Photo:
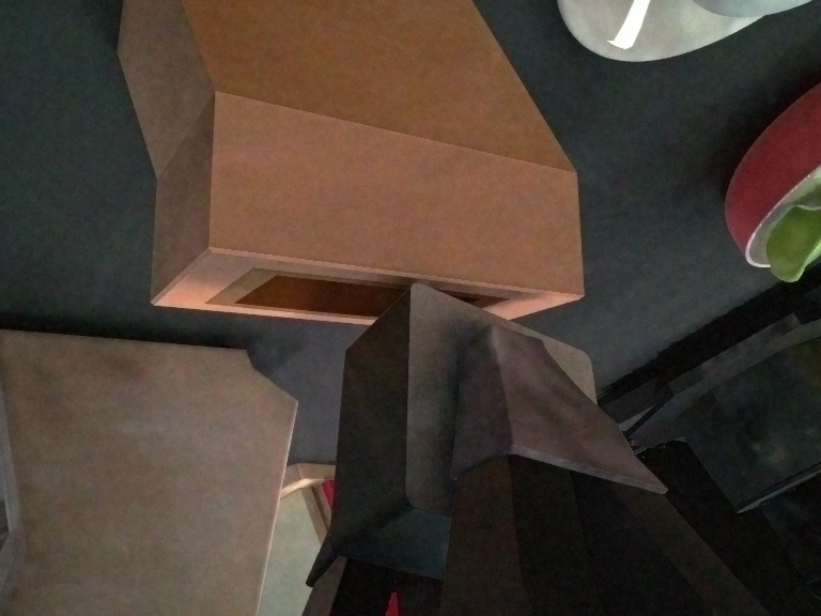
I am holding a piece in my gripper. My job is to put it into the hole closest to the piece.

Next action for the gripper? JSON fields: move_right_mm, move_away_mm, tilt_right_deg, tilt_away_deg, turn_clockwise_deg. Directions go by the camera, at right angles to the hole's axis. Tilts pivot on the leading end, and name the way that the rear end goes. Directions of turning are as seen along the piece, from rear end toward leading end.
{"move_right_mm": -19.4, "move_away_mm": 1.5, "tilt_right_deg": 2, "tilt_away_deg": 25, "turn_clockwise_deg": -3}
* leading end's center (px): [468, 348]
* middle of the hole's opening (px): [357, 301]
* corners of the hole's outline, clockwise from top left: [232, 303], [277, 274], [482, 298], [417, 321]
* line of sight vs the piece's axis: 55.7 deg
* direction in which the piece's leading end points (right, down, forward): [0.02, -0.80, 0.61]
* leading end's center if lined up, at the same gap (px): [357, 351]
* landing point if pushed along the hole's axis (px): [467, 297]
